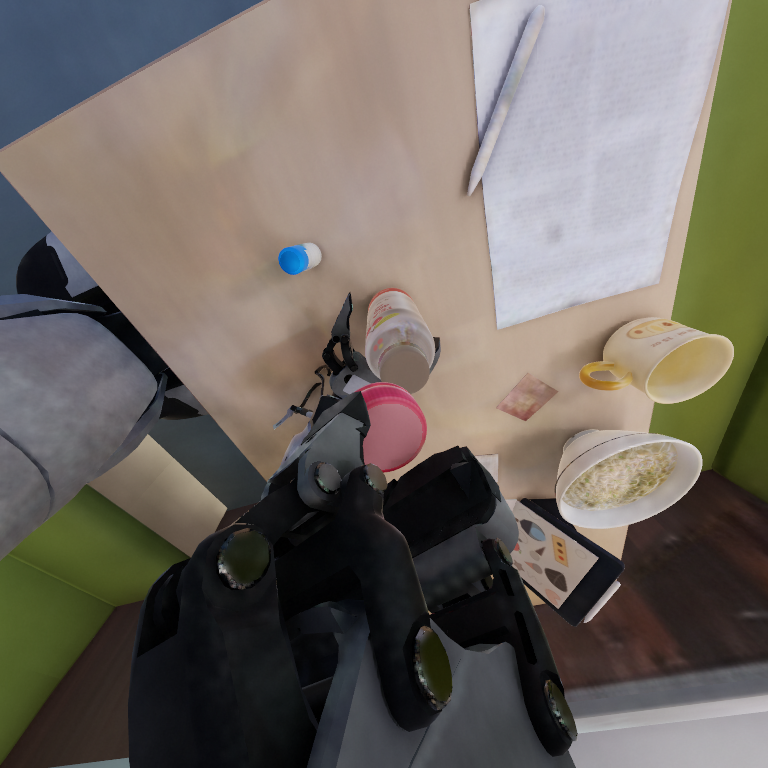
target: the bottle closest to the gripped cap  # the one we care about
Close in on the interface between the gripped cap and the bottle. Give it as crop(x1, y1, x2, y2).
crop(290, 290, 490, 490)
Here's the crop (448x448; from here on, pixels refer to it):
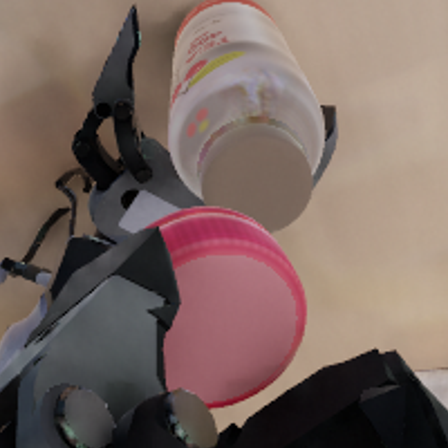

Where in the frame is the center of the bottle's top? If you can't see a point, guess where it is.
(257, 189)

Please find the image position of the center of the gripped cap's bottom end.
(199, 291)

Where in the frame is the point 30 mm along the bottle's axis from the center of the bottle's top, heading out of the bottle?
(267, 237)

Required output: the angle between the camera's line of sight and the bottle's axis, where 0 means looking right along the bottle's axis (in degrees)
28.8°

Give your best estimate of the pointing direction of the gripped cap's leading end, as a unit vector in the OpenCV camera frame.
[-0.22, -0.33, 0.92]

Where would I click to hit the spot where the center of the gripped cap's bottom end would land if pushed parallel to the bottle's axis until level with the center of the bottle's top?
(196, 163)

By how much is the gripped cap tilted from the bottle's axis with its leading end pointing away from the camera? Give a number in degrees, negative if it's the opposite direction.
9.0

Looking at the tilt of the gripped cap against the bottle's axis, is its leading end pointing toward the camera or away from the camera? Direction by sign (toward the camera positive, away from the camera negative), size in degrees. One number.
-9.0

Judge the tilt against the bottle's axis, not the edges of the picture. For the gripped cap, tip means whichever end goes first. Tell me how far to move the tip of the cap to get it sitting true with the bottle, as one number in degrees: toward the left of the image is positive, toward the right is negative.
-12.1°

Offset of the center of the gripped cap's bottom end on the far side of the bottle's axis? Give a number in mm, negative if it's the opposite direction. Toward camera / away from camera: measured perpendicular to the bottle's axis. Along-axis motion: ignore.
-12.1
